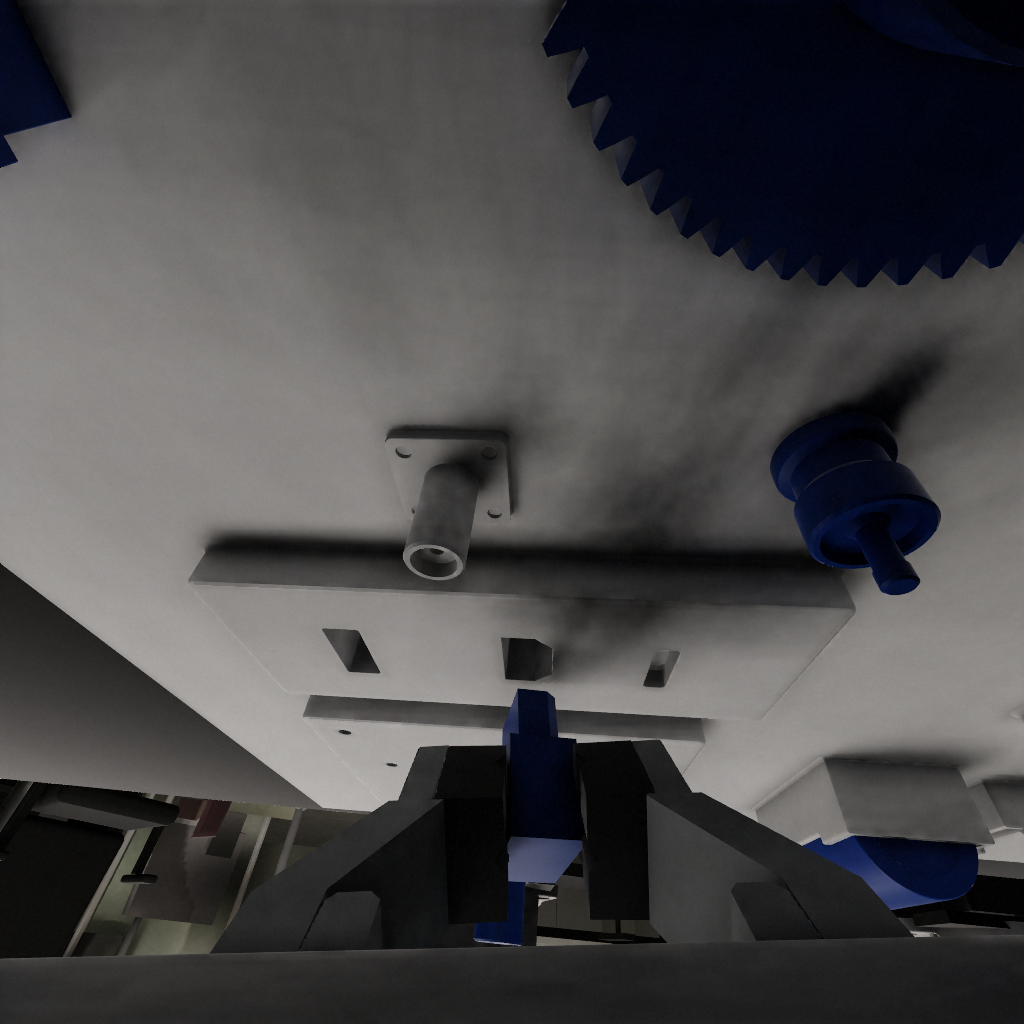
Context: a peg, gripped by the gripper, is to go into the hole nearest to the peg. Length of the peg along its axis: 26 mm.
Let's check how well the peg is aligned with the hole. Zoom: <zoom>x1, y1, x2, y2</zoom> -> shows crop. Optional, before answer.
<zoom>320, 530, 720, 930</zoom>
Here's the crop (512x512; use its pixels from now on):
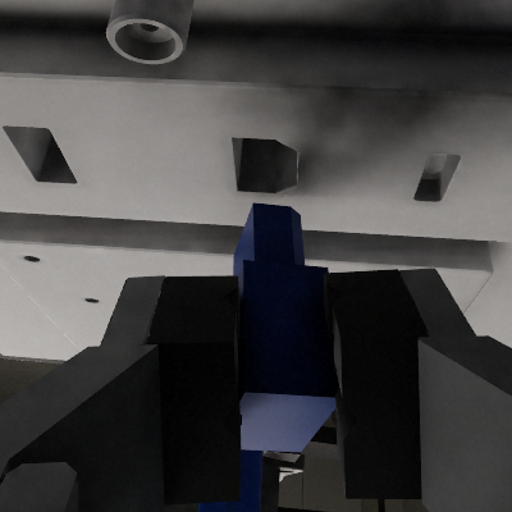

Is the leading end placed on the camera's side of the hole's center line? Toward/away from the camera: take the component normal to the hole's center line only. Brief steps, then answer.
Leading end at x=267, y=233, hole at x=266, y=168
Gap along the axis ≈ 7.5 mm
Pushed straight in, it lands at x=269, y=188
Its miss has a component of 20.1 px away from the camera
Scale that way ≈ 2.69 px/mm
Offset = 20.1 / 2.69 = 7.5 mm
Answer: no

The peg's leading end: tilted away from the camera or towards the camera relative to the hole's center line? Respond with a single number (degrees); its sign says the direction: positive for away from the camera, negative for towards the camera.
9

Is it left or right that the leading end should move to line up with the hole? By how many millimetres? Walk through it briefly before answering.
Leading end at x=267, y=233, hole at x=266, y=168
Gap along the axis ≈ 7.5 mm
Pushed straight in, it lands at x=269, y=188
Its miss has a component of 4.2 px right
Scale that way ≈ 6.04 px/mm
Offset = 4.2 / 6.04 = 0.7 mm
Answer: 0.7 mm left

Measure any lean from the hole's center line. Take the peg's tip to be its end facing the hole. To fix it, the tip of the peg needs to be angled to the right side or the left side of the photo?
It needs to be angled to the right side.

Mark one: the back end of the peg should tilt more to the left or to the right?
left
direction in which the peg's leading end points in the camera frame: [-0.01, -0.62, 0.79]
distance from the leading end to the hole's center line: 7.5 mm
